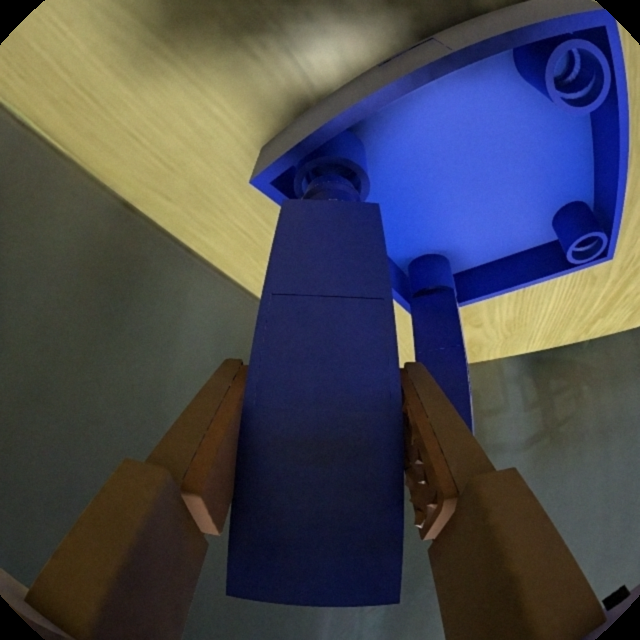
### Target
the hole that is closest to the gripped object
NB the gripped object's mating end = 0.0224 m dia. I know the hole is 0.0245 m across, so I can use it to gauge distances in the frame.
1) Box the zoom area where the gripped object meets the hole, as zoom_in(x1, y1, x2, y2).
zoom_in(100, 130, 440, 470)
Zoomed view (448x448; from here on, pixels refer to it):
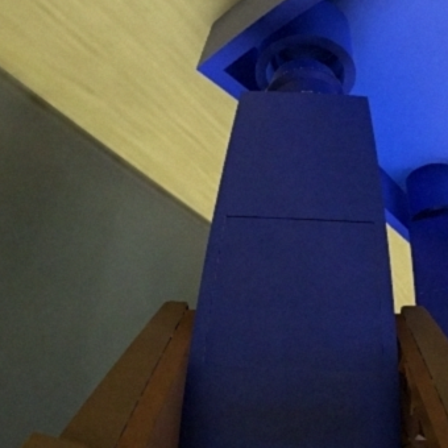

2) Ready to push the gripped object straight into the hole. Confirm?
Not yet. Tilt the gripped object's rear end 6 degrees to the far side, pivoting on its leading end. Then guide it straight in.

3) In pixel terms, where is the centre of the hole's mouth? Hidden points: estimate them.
(305, 75)

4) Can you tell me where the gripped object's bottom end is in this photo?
(303, 85)

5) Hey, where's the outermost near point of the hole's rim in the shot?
(306, 43)

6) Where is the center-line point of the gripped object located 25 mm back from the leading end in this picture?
(301, 139)

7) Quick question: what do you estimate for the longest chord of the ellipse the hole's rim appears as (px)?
79 px

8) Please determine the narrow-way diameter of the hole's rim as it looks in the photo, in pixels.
60 px

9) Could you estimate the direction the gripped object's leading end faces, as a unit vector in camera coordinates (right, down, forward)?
[0.05, -0.85, 0.53]

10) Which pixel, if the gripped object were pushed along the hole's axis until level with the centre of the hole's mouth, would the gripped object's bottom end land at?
(304, 75)

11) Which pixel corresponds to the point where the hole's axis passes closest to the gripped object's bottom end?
(305, 86)

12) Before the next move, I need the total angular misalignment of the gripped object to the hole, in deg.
6 degrees
